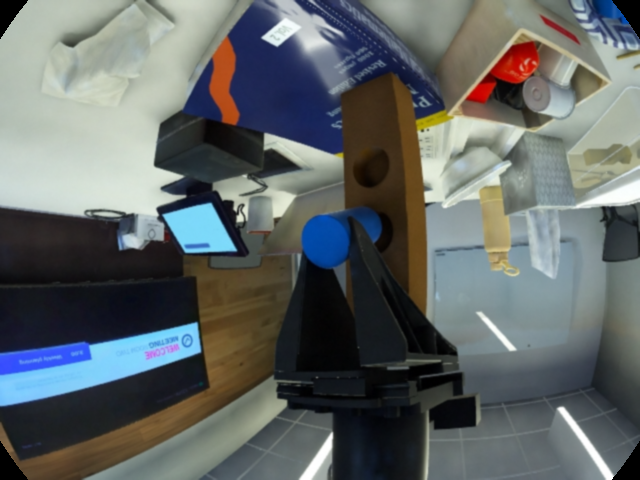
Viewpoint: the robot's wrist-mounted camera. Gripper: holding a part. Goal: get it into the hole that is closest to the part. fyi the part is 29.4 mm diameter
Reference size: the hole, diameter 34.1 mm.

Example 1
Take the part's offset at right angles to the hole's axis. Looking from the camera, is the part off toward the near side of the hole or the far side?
Far side

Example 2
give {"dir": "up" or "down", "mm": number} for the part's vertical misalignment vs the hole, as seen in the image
{"dir": "up", "mm": 3.5}

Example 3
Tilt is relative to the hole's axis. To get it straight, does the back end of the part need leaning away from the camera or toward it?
Away from the camera

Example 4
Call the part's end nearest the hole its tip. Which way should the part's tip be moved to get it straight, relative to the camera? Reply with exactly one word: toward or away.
toward

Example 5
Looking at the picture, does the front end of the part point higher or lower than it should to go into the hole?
higher
